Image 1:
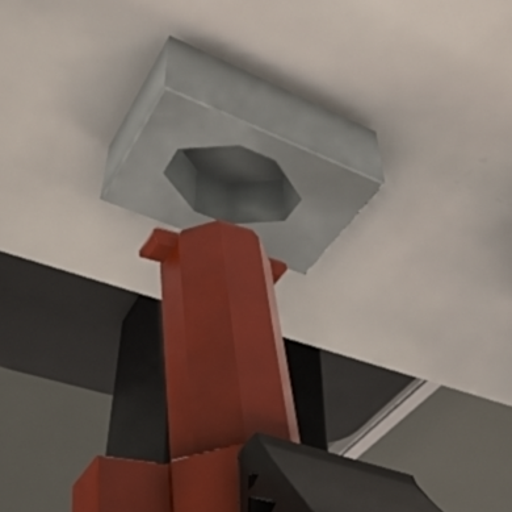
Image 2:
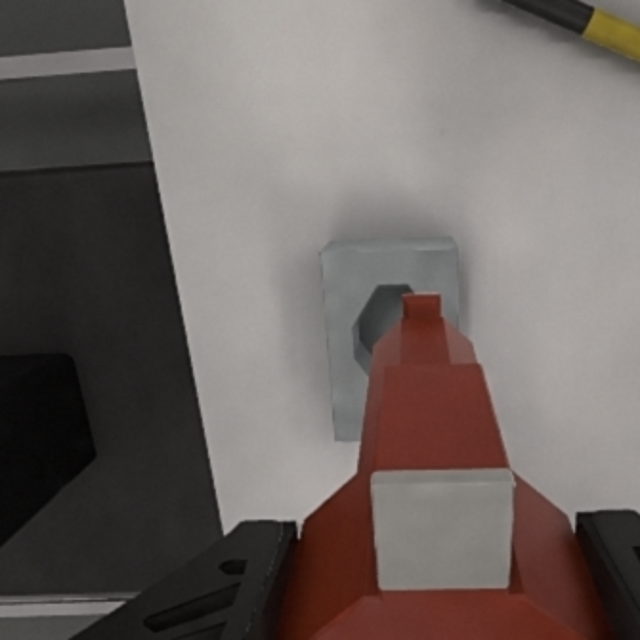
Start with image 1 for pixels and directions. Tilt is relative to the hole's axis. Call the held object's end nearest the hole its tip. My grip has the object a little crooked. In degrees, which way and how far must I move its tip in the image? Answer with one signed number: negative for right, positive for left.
-6°
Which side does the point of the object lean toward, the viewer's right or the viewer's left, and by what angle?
The viewer's left, 6°
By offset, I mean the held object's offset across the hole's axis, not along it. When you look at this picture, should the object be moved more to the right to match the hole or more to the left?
right
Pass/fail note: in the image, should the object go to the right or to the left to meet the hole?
To the right
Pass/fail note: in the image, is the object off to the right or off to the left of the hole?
Off to the left
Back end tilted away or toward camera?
away
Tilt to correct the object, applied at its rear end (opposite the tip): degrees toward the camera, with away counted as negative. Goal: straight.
3°
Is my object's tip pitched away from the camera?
No.
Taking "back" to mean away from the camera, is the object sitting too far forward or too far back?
too far forward
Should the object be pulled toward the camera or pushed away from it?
pushed
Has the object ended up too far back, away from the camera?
No
